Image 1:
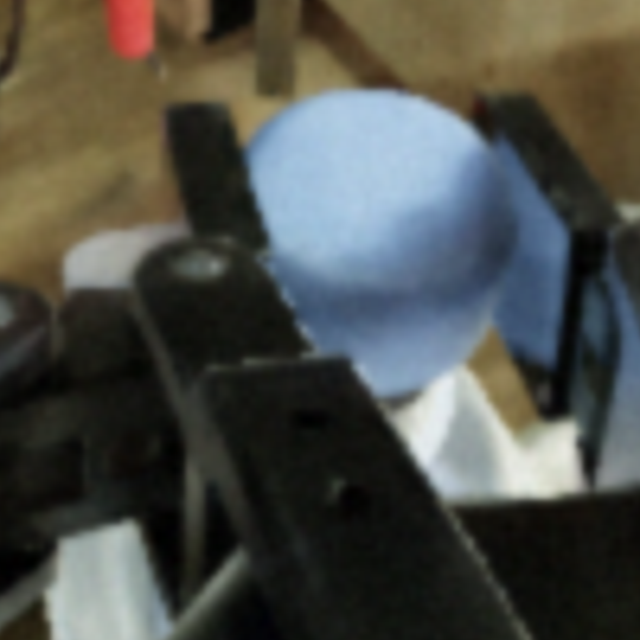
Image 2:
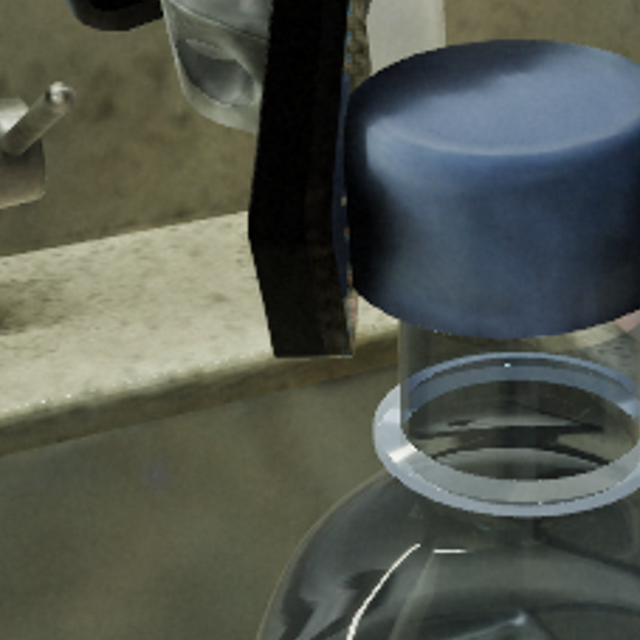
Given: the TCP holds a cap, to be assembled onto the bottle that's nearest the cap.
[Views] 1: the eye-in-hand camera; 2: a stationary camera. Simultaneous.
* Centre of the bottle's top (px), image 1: (336, 383)
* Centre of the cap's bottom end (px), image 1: (358, 276)
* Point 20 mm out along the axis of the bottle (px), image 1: (352, 297)
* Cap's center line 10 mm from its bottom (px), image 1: (370, 221)
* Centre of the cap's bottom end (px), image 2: (513, 252)
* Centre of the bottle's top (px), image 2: (522, 415)
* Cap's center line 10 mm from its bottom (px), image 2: (510, 155)
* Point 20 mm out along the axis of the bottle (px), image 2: (526, 232)
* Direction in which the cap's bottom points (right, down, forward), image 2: [0.02, 0.87, 0.50]
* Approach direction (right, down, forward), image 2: [-0.02, 0.89, 0.45]
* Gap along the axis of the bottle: 19.3 mm
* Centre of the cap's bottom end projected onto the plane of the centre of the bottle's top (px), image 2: (510, 431)
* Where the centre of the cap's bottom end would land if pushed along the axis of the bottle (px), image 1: (342, 360)
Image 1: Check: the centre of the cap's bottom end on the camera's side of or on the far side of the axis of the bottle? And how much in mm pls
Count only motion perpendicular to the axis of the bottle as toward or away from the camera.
3.3 mm to the far side
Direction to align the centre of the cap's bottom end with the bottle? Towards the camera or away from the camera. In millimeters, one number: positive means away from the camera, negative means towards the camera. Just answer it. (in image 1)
-3.3
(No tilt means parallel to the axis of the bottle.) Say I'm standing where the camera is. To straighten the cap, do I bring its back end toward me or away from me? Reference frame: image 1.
Toward
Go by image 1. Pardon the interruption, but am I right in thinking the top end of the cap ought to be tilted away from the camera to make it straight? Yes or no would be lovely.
No
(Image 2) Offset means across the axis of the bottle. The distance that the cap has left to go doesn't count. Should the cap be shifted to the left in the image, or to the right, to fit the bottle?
It should be shifted to the right.
